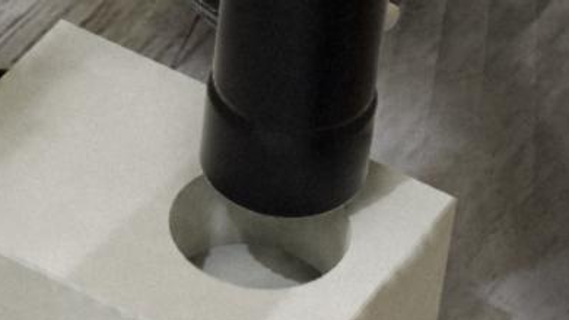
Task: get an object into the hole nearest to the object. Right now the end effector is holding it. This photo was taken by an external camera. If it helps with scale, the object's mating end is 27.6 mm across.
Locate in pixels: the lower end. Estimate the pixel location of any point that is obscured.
(282, 162)
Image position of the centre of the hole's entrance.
(260, 225)
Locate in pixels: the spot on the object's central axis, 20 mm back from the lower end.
(295, 69)
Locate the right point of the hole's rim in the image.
(351, 236)
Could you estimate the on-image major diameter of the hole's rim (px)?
183
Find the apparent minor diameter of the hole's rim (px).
124
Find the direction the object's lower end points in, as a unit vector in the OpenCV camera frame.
[-0.09, 0.72, 0.69]
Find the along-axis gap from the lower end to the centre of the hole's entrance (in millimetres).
3
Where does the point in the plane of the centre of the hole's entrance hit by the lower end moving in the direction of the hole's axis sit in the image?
(281, 176)
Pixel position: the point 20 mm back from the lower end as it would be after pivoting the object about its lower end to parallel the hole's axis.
(294, 69)
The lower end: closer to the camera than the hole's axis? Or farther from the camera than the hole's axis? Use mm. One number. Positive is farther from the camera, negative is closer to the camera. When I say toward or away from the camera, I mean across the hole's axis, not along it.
+12
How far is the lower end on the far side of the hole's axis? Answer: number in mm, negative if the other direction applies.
+12
